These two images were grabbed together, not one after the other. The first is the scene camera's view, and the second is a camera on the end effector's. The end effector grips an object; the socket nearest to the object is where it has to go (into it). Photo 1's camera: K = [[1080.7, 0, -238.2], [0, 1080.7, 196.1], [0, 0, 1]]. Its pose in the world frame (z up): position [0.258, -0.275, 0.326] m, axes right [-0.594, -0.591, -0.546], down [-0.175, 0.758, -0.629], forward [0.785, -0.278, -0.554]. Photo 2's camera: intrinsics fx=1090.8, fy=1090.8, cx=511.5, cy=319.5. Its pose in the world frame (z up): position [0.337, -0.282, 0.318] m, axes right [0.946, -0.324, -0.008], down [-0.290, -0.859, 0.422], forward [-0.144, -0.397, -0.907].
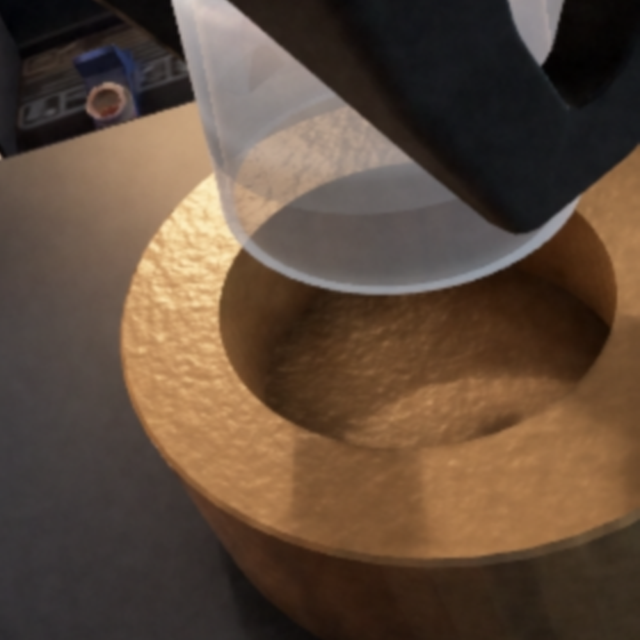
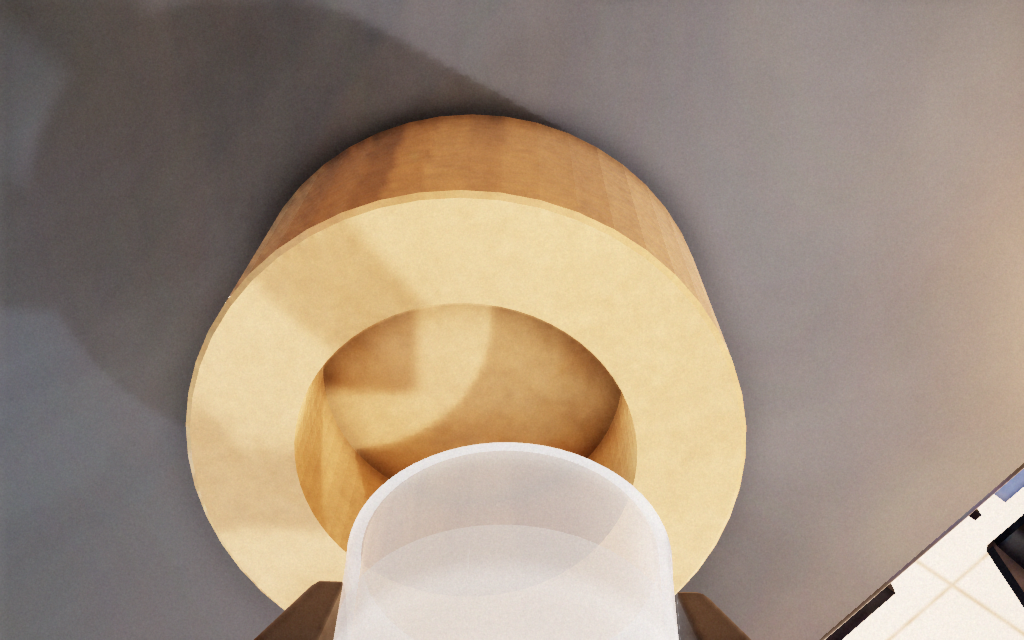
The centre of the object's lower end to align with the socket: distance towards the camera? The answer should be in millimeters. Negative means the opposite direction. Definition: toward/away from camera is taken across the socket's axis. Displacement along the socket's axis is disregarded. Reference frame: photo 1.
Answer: +8.4

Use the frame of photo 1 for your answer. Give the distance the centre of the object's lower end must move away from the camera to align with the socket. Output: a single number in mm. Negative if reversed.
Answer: -8.4

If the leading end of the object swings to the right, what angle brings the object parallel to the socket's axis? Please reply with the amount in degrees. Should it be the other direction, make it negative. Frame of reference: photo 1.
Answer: +7

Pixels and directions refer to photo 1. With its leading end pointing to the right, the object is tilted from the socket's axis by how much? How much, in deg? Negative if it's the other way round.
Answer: -7

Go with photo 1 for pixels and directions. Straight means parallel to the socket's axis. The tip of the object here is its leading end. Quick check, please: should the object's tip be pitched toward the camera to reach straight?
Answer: No
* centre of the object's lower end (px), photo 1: (388, 177)
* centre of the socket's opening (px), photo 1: (397, 293)
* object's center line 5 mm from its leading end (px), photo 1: (383, 145)
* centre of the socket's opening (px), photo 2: (465, 459)
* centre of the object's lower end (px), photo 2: (509, 566)
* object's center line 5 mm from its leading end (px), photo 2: (508, 600)
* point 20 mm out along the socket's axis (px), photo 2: (456, 568)
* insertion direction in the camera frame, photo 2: [0.01, -0.42, 0.91]
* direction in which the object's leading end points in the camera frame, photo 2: [0.02, -0.54, 0.84]
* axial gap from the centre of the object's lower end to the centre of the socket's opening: 10.0 mm
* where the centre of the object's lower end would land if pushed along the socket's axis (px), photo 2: (510, 513)
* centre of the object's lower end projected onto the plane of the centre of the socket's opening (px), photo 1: (407, 231)
